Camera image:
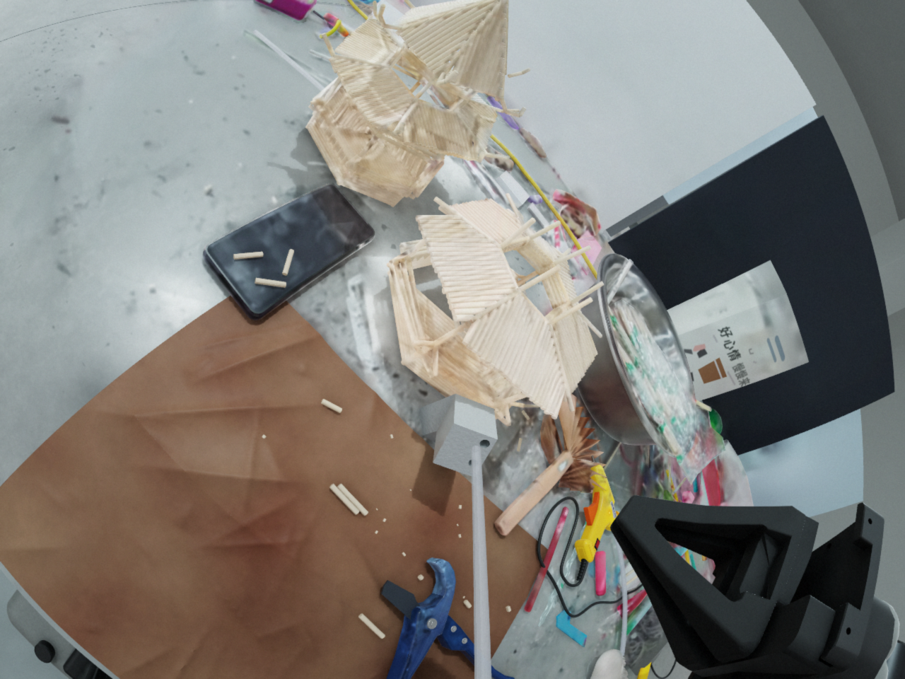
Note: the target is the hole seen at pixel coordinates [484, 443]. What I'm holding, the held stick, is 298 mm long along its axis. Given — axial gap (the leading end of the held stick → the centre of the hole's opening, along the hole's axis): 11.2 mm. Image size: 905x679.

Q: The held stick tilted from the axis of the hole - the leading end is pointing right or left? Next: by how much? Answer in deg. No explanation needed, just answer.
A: 0°

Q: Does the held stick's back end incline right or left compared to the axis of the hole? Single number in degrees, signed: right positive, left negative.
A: 0

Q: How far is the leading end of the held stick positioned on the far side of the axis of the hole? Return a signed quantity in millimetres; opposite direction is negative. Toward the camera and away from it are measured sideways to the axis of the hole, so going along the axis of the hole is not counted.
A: -3

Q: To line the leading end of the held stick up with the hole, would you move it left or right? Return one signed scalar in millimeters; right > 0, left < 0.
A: 7
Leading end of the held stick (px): (475, 449)
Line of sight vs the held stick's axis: 37°
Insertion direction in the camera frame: [0.03, -0.35, 0.94]
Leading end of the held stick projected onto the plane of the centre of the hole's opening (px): (475, 440)
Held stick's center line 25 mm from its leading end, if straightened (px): (476, 470)
